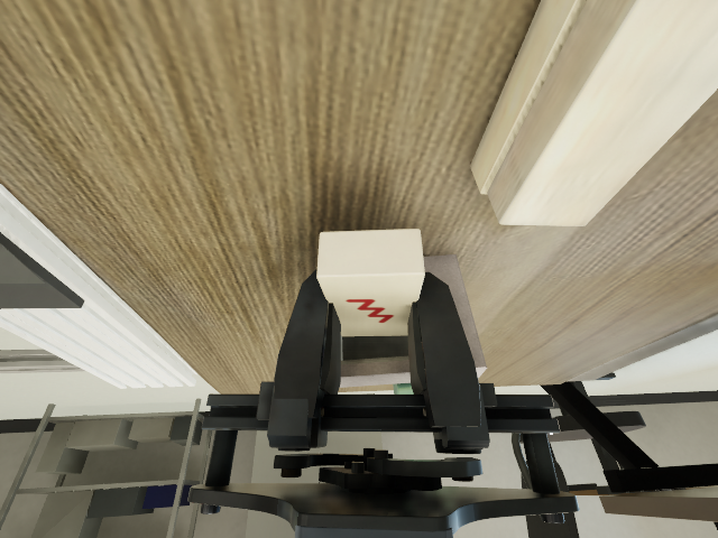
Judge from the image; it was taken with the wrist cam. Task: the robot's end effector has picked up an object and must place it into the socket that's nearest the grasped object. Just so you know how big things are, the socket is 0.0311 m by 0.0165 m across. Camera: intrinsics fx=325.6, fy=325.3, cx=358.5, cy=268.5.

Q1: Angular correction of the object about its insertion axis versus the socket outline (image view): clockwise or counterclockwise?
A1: counterclockwise

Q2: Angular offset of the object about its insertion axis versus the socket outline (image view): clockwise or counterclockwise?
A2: clockwise

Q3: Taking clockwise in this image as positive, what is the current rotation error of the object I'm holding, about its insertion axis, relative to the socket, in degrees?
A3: +3°

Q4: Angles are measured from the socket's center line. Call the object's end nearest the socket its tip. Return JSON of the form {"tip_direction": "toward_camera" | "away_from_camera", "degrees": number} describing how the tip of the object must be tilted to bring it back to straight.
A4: {"tip_direction": "toward_camera", "degrees": 7}

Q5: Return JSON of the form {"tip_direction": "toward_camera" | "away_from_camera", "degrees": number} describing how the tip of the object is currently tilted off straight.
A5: {"tip_direction": "away_from_camera", "degrees": 7}

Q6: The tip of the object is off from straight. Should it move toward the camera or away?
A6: toward

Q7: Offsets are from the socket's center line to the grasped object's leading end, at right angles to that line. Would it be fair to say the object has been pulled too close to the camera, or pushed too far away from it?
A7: pushed

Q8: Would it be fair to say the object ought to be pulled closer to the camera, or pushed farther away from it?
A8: pulled
